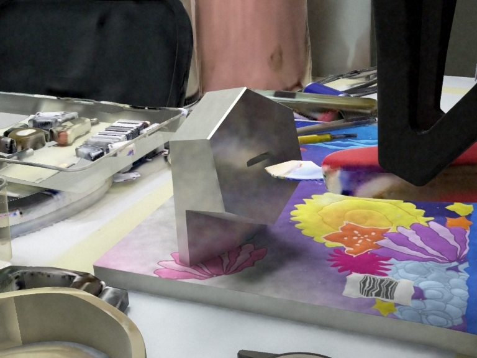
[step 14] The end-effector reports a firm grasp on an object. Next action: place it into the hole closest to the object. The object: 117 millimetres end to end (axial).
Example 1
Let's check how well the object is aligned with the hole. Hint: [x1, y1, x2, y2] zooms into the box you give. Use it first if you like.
[210, 80, 380, 250]
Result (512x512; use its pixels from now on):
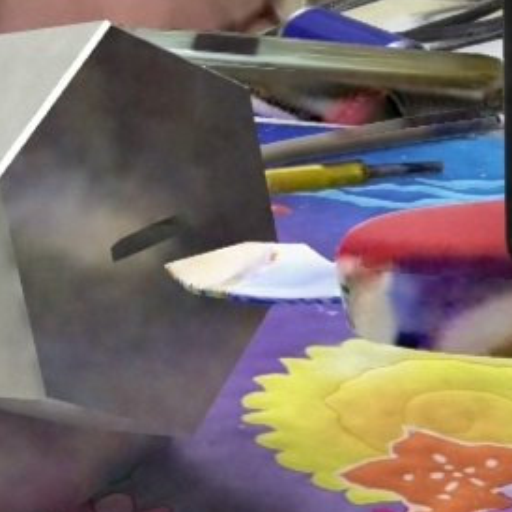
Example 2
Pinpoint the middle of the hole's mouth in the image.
(153, 234)
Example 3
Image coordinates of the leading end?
(165, 267)
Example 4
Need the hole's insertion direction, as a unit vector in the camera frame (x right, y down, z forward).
[-0.69, -0.01, 0.72]
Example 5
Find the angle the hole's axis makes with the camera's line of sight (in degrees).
46°
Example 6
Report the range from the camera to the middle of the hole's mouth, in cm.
22.4 cm
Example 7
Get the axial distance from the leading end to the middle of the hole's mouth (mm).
1.2 mm
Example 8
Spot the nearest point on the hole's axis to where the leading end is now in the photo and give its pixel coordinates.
(160, 234)
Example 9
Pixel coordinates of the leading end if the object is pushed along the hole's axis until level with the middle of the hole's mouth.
(159, 267)
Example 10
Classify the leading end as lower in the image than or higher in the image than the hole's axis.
Lower
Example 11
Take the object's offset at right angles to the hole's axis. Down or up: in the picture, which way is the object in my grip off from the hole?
down
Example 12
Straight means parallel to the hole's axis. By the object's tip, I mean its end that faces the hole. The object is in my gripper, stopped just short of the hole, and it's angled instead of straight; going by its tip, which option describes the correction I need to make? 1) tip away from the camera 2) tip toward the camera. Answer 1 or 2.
1
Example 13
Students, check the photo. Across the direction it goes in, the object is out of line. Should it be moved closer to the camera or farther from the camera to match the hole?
Closer
